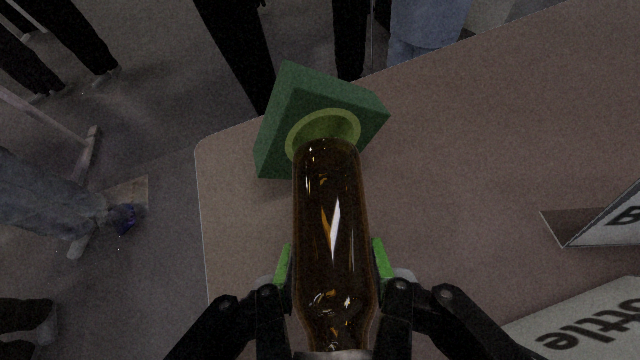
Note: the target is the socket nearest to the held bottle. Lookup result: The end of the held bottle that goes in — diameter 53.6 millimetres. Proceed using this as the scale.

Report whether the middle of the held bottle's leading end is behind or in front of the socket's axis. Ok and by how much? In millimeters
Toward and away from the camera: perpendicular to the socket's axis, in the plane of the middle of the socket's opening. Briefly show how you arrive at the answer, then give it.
Leading end at [325, 152], socket at [323, 141]
Gap along the axis ≈ 14.2 mm
Pushed straight in, it lands at [320, 140]
Its miss has a component of 2.4 px toward the viewer
Scale that way ≈ 0.81 px/mm
Offset = 2.4 / 0.81 = 3.0 mm
Answer: In front, 3.0 mm
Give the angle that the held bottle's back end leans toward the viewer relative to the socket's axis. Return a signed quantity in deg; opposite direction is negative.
-7
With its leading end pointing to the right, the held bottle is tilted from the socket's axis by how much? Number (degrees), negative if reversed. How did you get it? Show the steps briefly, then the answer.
Leading end at [325, 152]
50 mm back along its center line: [329, 214]
If it were straight, that would be at [348, 206]
The difference has a component of 21.0 px to the left
At about 1.45 px/mm, that's 21.0 / 1.45 = 14.5 mm
Its back end leans asin(14.5 / 50) = 17° that way, so its leading end points to the right
Answer: 17
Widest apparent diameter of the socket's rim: 65 px
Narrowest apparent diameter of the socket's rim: 44 px
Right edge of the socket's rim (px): [353, 128]
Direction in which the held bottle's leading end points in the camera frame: [-0.05, -0.92, 0.39]
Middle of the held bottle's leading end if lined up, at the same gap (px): [329, 153]
